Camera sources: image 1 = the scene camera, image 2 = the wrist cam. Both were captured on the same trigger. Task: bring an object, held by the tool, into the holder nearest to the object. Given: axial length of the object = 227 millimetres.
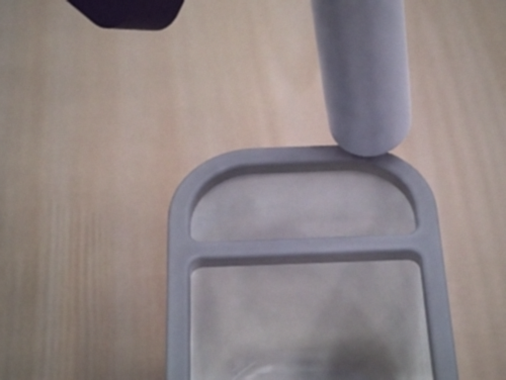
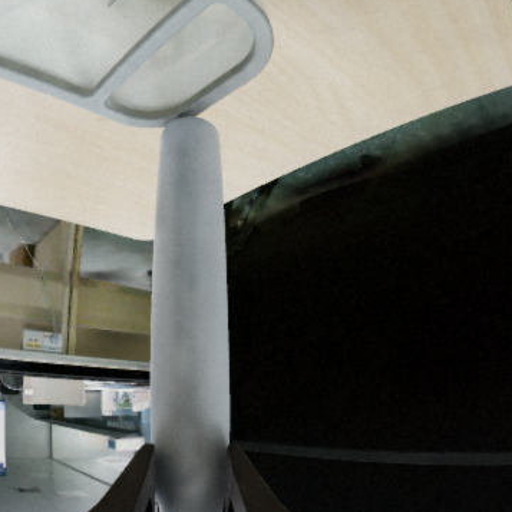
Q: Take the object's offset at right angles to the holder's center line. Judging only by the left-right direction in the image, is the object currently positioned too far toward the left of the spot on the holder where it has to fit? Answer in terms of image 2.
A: No
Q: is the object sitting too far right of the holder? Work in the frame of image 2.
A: yes
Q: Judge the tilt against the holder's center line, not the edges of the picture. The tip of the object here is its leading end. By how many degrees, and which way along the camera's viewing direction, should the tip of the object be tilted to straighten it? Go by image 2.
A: 7° toward the camera
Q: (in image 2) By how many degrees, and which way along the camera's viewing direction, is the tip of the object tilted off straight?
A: 7° away from the camera
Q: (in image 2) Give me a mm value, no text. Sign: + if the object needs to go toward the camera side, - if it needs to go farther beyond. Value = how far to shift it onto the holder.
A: 31
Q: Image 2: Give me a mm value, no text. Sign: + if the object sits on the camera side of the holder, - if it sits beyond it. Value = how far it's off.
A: -31
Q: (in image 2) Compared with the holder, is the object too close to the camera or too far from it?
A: Too far
